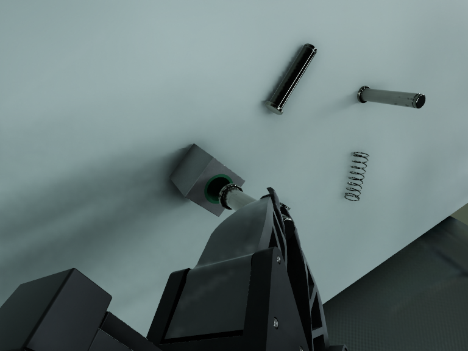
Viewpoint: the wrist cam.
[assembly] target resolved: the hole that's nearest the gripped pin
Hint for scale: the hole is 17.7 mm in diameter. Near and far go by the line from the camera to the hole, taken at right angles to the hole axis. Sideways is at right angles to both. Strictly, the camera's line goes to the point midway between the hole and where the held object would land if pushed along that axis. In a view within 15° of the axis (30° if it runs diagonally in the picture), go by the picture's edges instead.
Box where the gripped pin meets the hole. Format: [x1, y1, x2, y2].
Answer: [160, 120, 260, 220]
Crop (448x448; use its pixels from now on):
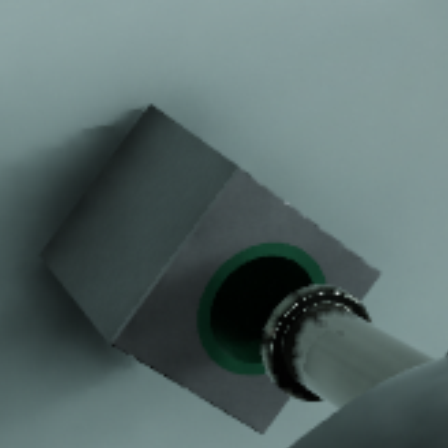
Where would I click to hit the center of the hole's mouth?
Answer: [264, 310]
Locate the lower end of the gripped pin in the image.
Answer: [313, 340]
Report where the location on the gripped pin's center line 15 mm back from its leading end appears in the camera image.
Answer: [363, 371]
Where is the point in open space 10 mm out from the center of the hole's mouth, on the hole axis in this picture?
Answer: [291, 334]
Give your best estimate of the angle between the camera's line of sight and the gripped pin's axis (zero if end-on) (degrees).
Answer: 30 deg
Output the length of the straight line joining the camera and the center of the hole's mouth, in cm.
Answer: 20.4 cm
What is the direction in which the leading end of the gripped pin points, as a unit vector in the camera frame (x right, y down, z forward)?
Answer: [-0.44, -0.21, 0.88]
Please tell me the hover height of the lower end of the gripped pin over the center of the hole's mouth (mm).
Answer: 20.5 mm
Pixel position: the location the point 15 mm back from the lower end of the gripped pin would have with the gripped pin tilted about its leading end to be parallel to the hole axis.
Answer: [364, 385]
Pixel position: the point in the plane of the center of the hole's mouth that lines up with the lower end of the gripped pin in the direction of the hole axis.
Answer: [255, 288]
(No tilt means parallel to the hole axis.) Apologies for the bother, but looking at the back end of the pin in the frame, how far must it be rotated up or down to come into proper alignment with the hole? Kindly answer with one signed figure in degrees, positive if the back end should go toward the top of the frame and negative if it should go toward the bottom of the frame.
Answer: -5°
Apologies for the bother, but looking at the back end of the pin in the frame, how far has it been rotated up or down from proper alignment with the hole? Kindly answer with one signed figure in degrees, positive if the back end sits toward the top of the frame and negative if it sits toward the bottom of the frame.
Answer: +5°
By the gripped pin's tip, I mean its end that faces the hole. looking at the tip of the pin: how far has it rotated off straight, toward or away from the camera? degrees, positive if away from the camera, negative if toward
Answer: +6°
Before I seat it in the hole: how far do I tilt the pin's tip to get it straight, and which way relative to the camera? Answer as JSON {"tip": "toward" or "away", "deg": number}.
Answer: {"tip": "toward", "deg": 6}
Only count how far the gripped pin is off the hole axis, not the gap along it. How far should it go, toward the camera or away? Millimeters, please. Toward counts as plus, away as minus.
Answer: -3.8 mm
